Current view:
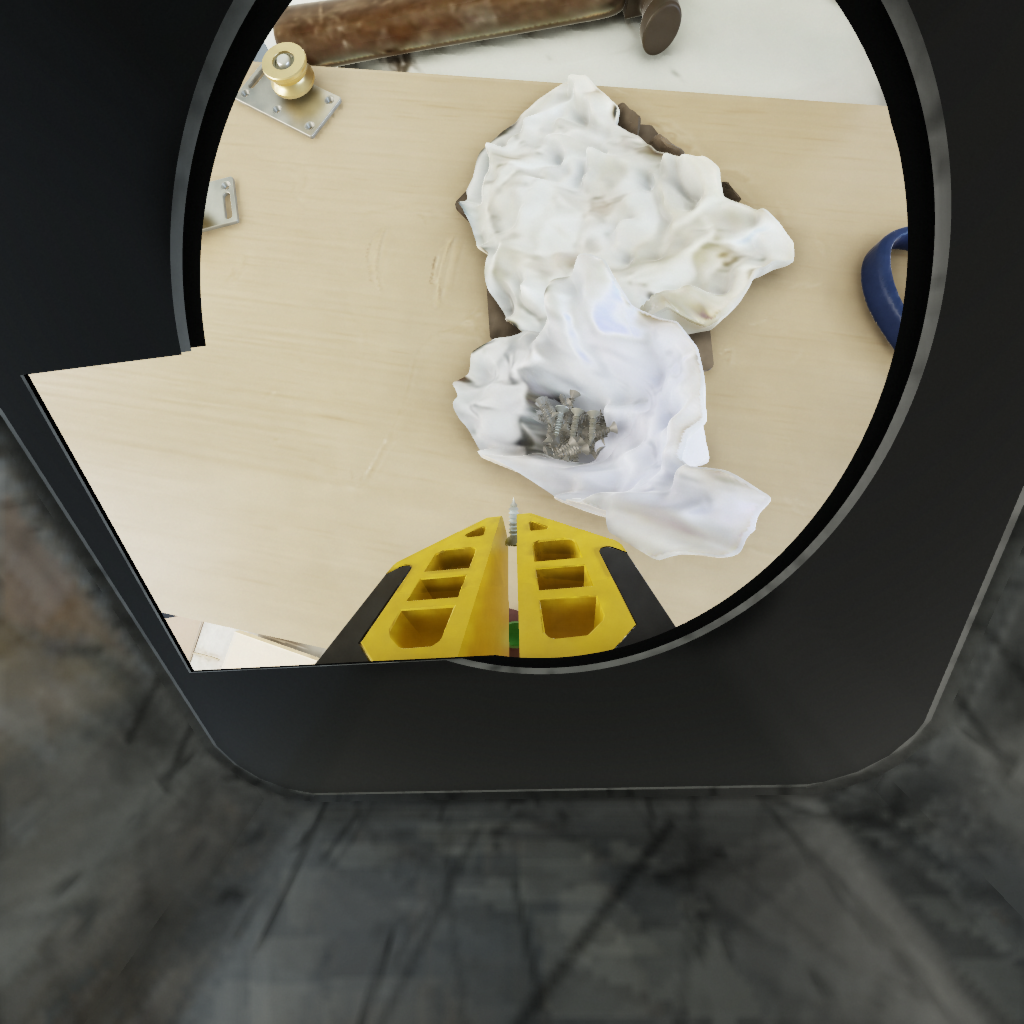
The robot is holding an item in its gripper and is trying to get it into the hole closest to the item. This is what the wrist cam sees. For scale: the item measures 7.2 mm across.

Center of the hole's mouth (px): (515, 634)
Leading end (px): (513, 545)
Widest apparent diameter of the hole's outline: 31 px
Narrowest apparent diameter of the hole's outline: 23 px
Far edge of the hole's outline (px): (515, 622)
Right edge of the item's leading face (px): (524, 544)
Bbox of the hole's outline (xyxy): [500, 623, 531, 646]
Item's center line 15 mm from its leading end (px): (513, 501)
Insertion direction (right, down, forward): [0.05, 0.93, 0.37]
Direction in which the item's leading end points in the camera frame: [0.01, 0.98, 0.19]
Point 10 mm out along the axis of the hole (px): (514, 610)
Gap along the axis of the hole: 28.9 mm
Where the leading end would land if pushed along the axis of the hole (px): (517, 613)
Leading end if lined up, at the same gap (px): (511, 561)
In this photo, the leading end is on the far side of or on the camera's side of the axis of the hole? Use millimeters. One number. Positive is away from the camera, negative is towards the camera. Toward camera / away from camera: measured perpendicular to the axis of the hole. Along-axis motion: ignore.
10.6
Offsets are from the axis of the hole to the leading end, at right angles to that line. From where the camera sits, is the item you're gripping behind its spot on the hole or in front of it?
Behind
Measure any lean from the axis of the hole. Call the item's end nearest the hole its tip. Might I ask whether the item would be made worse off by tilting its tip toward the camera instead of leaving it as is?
Yes
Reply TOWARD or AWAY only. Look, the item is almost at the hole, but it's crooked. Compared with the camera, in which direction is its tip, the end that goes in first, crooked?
TOWARD
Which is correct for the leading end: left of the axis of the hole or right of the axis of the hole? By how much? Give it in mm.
Right, 1.0 mm
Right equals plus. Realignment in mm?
-1.0 mm
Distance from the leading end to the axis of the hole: 10.7 mm
